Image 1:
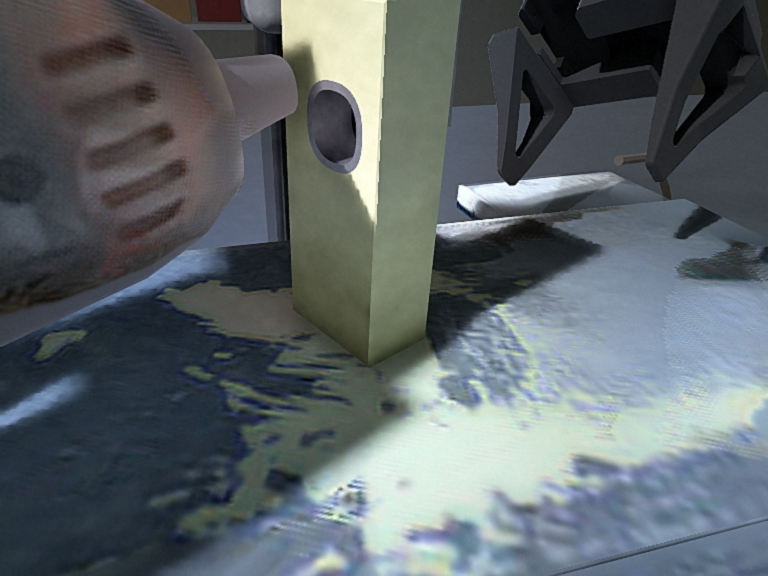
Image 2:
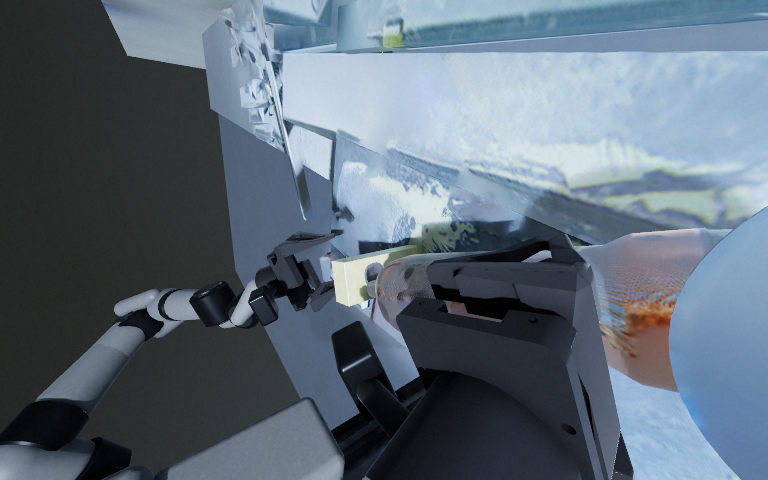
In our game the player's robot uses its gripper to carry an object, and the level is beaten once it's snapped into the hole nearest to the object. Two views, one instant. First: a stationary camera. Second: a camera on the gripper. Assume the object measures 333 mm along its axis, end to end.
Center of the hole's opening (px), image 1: [333, 127]
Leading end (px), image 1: [279, 84]
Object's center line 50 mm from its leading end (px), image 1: [108, 136]
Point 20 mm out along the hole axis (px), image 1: [274, 138]
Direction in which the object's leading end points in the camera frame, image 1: [0.68, -0.45, 0.58]
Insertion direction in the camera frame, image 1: [0.74, -0.32, 0.59]
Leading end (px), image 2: [373, 288]
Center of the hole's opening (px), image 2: [374, 274]
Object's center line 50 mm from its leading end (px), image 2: [409, 290]
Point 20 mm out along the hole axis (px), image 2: [385, 276]
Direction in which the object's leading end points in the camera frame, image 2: [-0.68, 0.09, 0.73]
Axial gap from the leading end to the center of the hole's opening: 11 mm
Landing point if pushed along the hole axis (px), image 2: [367, 286]
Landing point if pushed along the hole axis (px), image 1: [310, 80]

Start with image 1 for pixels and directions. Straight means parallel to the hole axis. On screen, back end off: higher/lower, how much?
Lower, 7.9°

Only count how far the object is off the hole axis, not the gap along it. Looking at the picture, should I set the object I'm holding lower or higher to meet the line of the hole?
lower

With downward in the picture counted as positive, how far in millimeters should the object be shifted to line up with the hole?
+14 mm

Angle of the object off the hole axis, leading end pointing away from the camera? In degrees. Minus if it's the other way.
2.5

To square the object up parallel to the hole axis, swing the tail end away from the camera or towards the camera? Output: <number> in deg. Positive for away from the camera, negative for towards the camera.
2.5

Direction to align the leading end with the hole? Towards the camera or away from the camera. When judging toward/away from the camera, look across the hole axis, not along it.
Towards

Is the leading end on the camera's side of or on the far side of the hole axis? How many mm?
Far side, 7 mm
